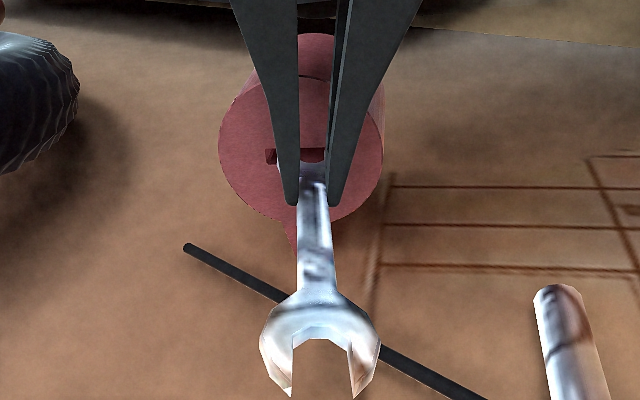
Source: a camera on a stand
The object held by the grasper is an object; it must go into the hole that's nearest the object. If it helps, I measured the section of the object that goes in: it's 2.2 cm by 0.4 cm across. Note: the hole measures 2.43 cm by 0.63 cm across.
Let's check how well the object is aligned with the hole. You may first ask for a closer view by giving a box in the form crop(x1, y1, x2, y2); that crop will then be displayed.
crop(230, 60, 440, 270)
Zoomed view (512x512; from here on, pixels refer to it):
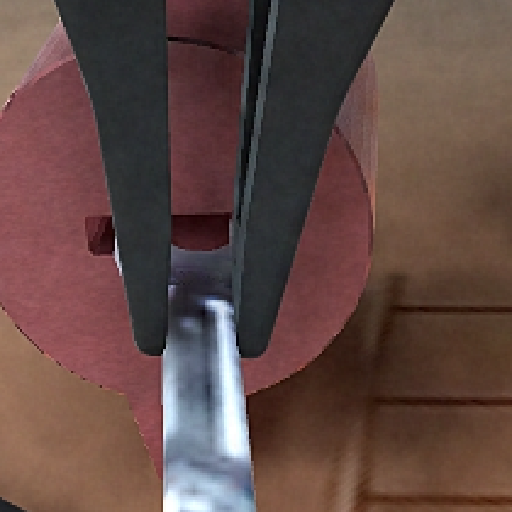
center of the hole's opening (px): [168, 234]
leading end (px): [194, 219]
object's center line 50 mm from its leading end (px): [203, 391]
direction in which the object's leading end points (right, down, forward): [-0.04, -0.46, 0.89]
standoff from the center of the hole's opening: 2.1 mm
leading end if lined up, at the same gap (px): [166, 240]
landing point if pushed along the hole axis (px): [196, 213]
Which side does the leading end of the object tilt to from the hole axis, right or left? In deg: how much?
left, 7°
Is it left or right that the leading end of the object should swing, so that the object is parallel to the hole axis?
right
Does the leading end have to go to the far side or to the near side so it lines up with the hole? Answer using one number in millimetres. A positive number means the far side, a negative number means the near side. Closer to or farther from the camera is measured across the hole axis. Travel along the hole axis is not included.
4.4
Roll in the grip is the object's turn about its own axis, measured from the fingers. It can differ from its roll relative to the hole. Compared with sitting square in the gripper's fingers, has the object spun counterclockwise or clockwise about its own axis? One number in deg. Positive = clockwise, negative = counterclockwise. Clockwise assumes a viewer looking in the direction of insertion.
1
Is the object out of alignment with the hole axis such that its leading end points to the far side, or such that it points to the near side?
far side
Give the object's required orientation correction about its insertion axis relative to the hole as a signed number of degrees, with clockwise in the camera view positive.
-8°
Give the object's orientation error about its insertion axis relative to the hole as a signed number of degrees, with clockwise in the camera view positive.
8°
